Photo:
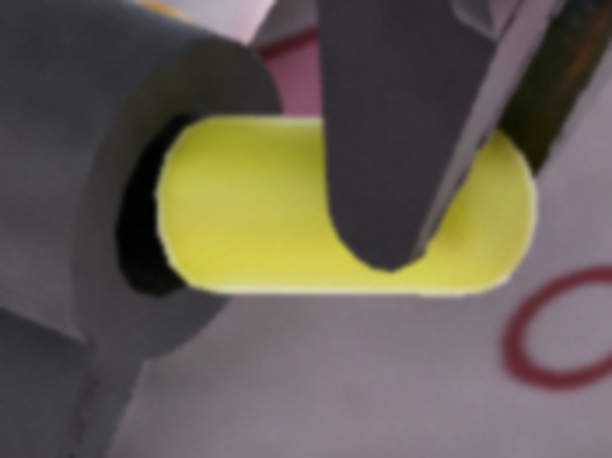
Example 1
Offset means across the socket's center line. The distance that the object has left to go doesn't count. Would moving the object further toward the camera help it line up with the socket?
No
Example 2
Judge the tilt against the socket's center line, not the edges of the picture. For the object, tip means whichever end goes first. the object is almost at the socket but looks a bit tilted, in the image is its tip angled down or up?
its tip is angled down.
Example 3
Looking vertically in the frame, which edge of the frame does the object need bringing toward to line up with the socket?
The bottom edge
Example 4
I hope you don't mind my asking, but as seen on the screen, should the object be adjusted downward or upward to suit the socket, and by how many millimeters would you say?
Downward, 0.7 mm
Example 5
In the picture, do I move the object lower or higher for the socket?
Move it lower in the picture.
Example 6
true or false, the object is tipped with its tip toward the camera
false
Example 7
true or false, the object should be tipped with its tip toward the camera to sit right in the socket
true
